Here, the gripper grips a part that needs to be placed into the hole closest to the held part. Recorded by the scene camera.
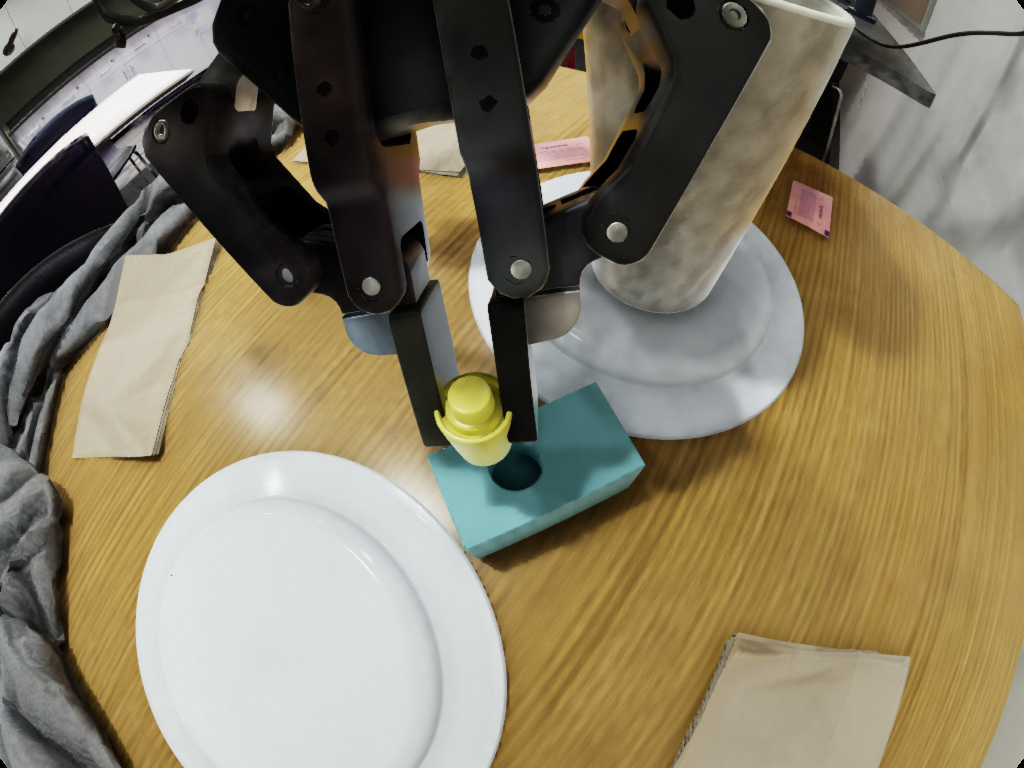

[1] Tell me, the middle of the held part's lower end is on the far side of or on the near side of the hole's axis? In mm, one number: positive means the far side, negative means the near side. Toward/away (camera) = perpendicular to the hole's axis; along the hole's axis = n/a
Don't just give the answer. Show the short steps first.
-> Leading end at (484, 440), hole at (515, 463)
Gap along the axis ≈ 28.4 mm
Pushed straight in, it lands at (493, 469)
Its miss has a component of 1.0 px to the near side
Scale that way ≈ 2.85 px/mm
Offset = 1.0 / 2.85 = 0.4 mm
So: -0.4
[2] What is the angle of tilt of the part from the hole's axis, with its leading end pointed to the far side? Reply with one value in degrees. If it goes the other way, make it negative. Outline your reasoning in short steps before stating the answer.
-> Leading end at (484, 440)
20 mm back along its center line: (473, 408)
If it were straight, that would be at (474, 409)
The difference has a component of 1.6 px to the far side
At about 3.89 px/mm, that's 1.6 / 3.89 = 0.4 mm
Its back end leans asin(0.4 / 20) = 1° that way, so its leading end points to the near side
So: -1
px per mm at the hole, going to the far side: 2.8
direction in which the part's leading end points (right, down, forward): [0.07, 0.48, 0.87]
